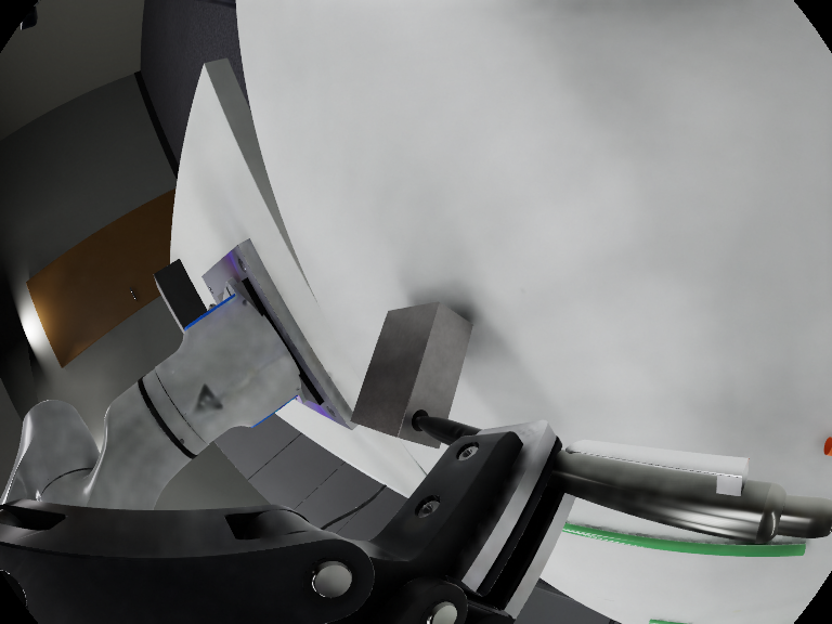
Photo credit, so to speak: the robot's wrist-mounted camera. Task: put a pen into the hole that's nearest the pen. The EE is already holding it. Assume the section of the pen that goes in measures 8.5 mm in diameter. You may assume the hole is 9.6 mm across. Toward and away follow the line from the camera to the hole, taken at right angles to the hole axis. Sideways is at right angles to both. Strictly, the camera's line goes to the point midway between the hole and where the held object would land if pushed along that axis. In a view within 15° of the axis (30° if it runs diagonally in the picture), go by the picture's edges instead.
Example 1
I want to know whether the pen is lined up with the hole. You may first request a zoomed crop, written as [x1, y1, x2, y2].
[400, 350, 510, 460]
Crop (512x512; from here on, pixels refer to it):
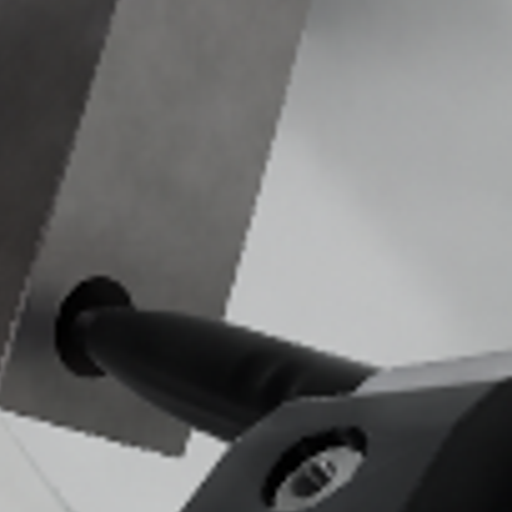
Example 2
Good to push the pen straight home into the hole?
No. Swing the pen's rear end 4° toward the top of the picture and 17° further from the camera, pivoting on its leading end. Shift the pen 2 mm further from the camera. Then slide it straight in.
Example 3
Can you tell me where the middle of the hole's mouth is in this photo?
[96, 327]
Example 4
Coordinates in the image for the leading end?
[88, 328]
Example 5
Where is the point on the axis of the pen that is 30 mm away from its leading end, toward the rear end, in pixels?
[245, 388]
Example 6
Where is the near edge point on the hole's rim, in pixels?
[56, 318]
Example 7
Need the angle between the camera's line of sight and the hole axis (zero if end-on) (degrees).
41°
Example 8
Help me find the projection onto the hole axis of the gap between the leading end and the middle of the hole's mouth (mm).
1 mm
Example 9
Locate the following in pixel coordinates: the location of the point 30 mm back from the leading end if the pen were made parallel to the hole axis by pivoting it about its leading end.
[340, 381]
